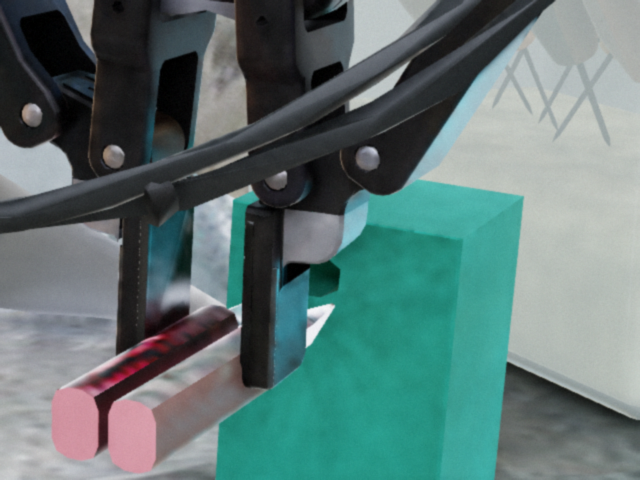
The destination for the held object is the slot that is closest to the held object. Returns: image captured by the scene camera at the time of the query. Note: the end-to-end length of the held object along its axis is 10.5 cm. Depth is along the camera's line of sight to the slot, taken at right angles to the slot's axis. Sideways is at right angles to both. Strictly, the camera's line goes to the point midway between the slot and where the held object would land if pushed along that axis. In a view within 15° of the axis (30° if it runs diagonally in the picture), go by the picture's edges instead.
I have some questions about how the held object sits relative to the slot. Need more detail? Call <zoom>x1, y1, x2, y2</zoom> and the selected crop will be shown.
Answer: <zoom>110, 150, 440, 480</zoom>
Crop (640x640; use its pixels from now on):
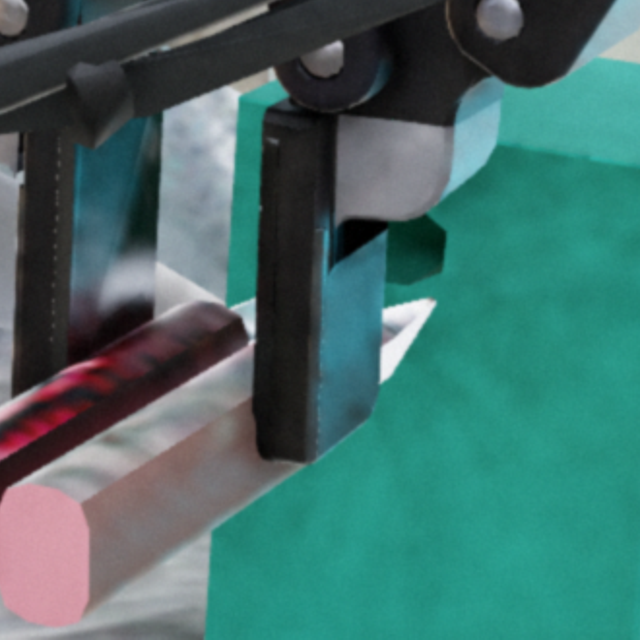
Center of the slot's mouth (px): [360, 237]
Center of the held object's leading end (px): [391, 294]
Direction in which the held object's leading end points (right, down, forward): [0.37, -0.20, 0.91]
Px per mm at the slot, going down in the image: 8.2
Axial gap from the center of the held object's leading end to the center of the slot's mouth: 3 mm
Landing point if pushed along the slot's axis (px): [402, 287]
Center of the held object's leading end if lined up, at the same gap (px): [350, 243]
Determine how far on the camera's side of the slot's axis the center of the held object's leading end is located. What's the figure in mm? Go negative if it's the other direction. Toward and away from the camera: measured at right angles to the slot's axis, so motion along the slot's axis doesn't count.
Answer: 1
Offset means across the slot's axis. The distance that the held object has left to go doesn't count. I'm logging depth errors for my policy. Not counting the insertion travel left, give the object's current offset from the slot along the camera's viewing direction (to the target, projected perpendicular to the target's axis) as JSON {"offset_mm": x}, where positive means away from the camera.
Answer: {"offset_mm": -1}
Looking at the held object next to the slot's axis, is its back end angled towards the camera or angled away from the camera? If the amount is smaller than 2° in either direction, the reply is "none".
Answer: none
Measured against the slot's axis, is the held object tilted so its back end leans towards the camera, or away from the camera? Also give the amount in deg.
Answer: Towards, 1°
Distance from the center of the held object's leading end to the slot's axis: 8 mm
